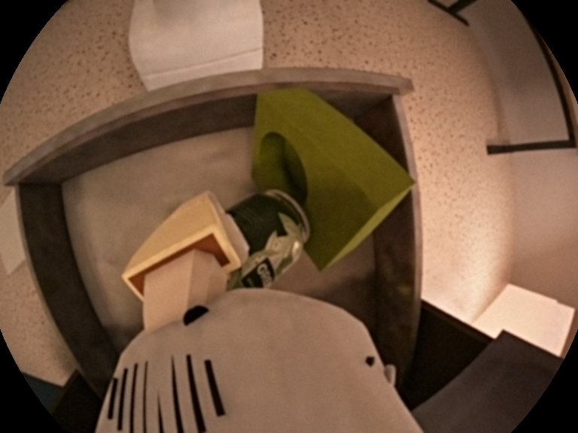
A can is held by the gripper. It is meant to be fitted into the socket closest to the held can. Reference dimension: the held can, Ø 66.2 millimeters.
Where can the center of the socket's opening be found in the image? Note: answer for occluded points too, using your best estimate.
(280, 173)

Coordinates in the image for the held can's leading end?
(284, 217)

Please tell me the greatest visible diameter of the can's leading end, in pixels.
63

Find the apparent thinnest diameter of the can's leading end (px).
34

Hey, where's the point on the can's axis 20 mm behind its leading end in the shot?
(268, 230)

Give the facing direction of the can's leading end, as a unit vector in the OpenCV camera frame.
[0.65, -0.52, 0.55]

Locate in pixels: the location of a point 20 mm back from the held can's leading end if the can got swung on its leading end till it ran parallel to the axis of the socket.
(264, 227)

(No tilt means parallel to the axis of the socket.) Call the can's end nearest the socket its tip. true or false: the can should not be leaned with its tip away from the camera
true

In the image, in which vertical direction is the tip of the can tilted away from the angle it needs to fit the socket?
Up

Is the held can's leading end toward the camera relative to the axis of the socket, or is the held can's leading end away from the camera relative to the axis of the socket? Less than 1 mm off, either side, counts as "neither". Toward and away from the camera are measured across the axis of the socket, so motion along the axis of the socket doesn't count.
away

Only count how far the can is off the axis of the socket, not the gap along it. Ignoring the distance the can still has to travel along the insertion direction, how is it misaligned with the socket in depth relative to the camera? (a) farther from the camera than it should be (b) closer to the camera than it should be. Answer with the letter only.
a

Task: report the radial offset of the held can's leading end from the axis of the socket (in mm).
37.4
